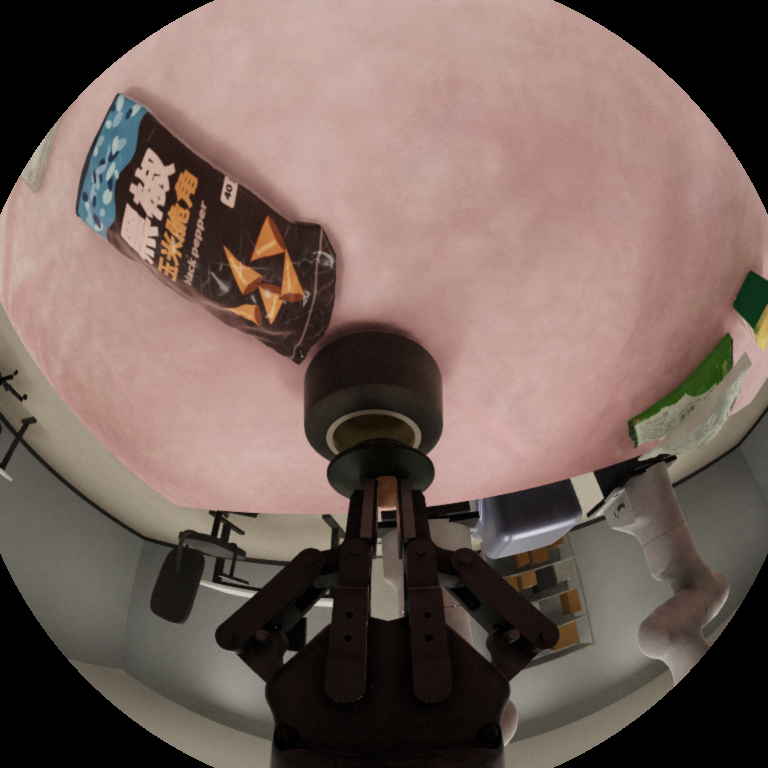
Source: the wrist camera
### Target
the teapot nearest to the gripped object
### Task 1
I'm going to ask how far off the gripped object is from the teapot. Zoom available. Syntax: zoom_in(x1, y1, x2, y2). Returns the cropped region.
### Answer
zoom_in(310, 370, 480, 540)
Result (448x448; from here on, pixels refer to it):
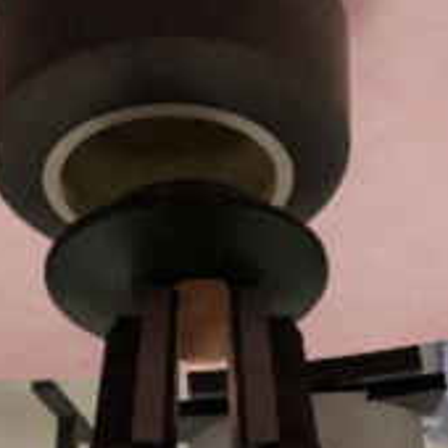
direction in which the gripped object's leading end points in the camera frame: [-0.02, -0.62, 0.79]
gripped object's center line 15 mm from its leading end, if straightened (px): (187, 299)
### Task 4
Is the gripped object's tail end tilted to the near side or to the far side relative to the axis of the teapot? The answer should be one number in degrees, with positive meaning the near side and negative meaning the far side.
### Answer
+5
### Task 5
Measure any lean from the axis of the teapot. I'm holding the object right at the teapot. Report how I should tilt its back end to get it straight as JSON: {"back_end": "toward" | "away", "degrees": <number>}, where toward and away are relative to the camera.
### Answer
{"back_end": "away", "degrees": 5}
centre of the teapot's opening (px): (168, 188)
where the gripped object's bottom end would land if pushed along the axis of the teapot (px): (184, 189)
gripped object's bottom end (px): (185, 239)
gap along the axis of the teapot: 13.6 mm
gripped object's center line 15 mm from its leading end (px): (186, 296)
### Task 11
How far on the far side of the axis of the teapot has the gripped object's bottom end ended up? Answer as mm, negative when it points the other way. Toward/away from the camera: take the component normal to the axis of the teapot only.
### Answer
+0.8
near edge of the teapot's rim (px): (165, 116)
